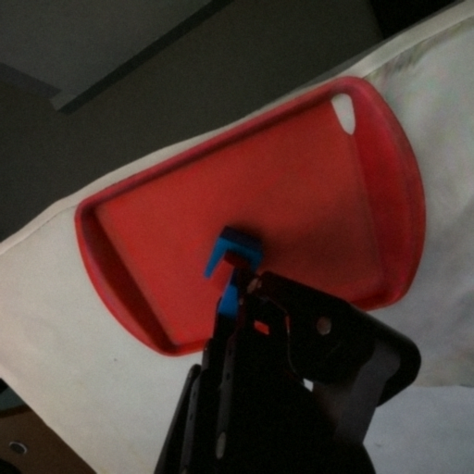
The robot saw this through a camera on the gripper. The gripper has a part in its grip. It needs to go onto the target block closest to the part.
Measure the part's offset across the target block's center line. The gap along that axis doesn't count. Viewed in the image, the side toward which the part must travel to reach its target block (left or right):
Left
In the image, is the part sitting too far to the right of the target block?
Yes
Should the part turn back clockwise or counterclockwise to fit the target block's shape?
clockwise
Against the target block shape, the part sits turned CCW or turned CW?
CCW
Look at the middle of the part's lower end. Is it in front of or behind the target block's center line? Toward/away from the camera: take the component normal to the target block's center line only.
Behind
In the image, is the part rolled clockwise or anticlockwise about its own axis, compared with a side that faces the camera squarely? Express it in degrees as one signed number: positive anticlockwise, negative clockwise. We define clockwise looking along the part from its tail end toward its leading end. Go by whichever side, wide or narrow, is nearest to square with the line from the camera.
-15
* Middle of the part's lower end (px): (243, 286)
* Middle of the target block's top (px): (228, 279)
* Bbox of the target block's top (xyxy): [206, 259, 251, 299]
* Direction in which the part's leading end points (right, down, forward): [0.11, -0.29, 0.95]
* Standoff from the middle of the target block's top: 3.0 mm
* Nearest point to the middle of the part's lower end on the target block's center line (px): (228, 281)
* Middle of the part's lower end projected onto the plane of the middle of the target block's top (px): (244, 284)
